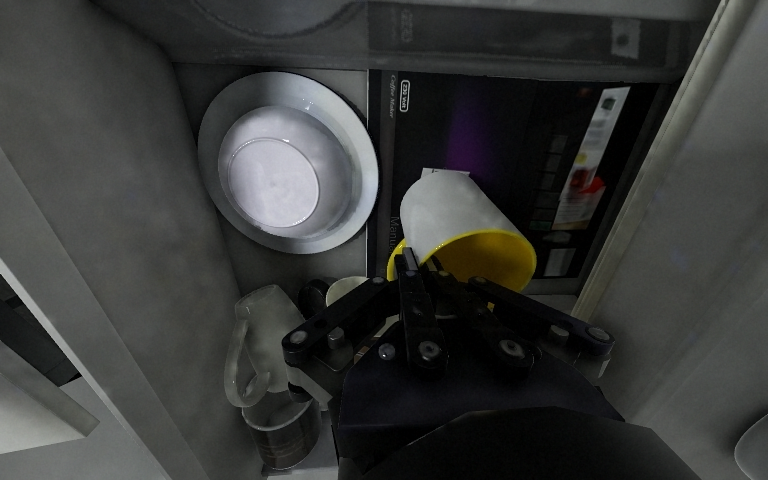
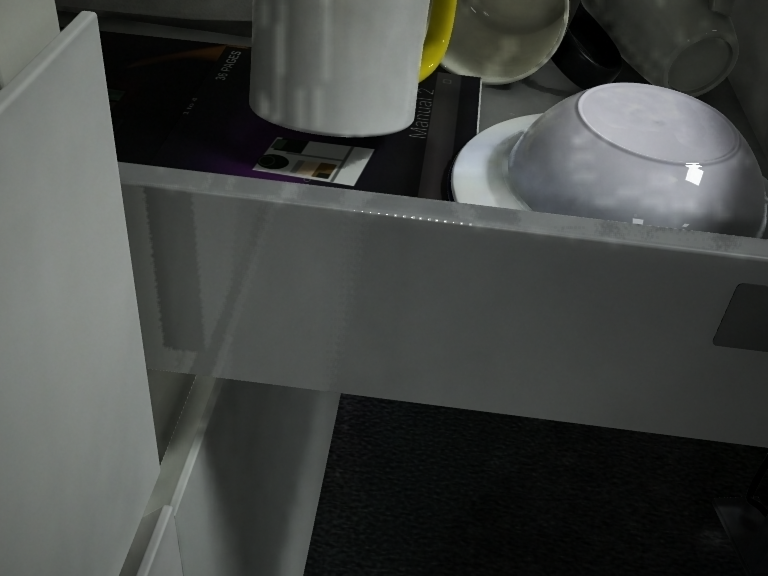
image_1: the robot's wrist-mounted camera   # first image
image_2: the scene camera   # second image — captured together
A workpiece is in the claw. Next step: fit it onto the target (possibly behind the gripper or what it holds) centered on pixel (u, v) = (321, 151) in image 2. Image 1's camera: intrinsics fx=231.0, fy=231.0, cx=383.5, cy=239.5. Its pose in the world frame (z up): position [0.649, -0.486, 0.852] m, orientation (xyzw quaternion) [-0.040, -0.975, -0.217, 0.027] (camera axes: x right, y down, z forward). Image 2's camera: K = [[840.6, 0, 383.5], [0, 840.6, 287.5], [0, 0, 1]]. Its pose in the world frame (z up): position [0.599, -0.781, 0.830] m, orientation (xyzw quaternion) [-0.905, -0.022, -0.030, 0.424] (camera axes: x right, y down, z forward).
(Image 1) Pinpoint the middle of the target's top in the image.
(438, 194)
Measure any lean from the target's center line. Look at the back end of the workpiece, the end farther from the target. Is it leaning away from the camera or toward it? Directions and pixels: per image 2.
Away
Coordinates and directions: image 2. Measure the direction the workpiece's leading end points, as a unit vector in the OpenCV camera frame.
[-0.11, 0.88, 0.46]
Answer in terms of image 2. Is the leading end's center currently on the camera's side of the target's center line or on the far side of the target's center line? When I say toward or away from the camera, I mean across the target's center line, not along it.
far side
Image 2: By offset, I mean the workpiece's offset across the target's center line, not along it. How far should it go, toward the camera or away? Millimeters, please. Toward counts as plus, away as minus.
+9.9 mm
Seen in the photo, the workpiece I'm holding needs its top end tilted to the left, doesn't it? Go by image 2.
Yes
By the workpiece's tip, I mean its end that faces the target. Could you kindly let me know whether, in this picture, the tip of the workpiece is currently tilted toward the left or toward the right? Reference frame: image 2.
The tip is tilted toward the left.
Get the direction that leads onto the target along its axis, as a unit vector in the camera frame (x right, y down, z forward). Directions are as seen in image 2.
[-0.07, 0.77, 0.64]
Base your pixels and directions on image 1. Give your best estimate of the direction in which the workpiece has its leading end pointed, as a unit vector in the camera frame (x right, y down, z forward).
[-0.05, -0.60, 0.79]
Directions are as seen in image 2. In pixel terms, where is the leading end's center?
(332, 112)
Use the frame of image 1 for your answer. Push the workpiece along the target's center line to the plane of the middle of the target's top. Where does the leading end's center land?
(435, 204)
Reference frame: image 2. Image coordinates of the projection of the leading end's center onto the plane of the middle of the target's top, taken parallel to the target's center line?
(331, 142)
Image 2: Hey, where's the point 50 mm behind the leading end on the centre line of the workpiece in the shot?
(340, 6)
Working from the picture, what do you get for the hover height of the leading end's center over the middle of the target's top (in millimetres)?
16.5 mm
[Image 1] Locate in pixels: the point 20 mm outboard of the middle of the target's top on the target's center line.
(444, 199)
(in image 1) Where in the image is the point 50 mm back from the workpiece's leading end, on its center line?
(453, 238)
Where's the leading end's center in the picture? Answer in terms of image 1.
(439, 208)
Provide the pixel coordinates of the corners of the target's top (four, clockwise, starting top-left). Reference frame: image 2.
(225, 46), (483, 77), (467, 312), (86, 260)
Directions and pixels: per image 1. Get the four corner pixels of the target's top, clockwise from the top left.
(366, 67), (539, 79), (486, 277), (365, 278)
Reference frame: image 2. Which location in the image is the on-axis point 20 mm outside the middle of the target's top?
(322, 115)
